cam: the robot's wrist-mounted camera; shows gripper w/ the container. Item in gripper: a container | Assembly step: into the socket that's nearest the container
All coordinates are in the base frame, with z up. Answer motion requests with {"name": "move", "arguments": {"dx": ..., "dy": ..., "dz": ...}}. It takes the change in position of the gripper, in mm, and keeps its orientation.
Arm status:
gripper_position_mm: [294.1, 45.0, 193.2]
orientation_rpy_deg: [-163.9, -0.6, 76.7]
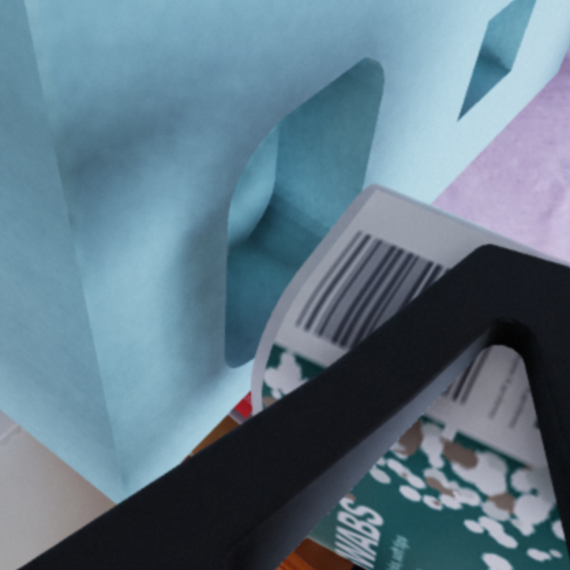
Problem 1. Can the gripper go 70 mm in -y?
{"name": "move", "arguments": {"dx": 0.0, "dy": -70.0, "dz": 0.0}}
